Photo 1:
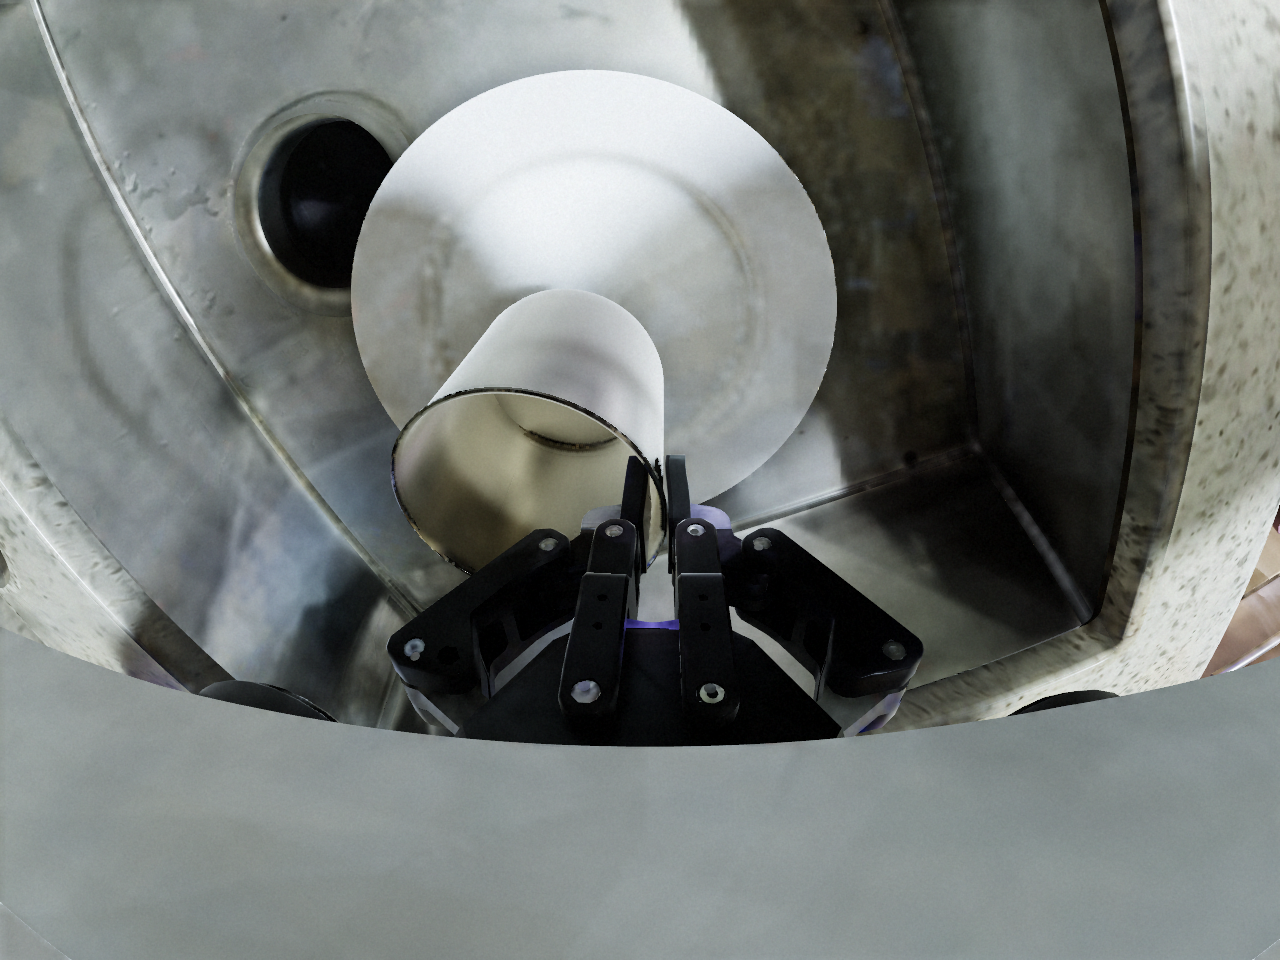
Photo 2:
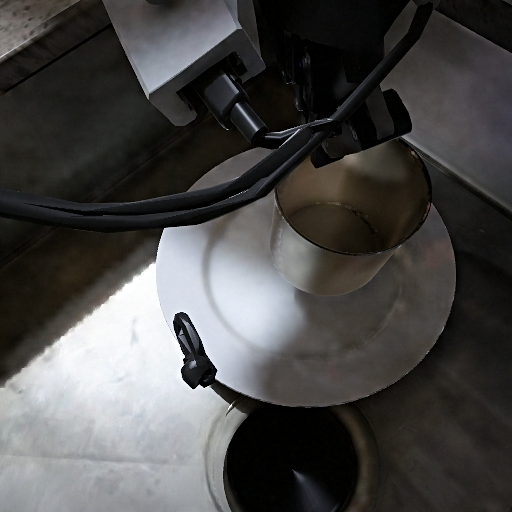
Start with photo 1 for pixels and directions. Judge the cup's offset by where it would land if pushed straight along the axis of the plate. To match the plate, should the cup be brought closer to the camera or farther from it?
Closer
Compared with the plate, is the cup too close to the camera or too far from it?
Too far
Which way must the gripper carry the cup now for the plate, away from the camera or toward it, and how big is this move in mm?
Toward the camera, 13.5 mm.
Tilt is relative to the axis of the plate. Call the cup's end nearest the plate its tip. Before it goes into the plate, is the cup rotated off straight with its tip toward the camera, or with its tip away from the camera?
It's rotated with its tip toward the camera.
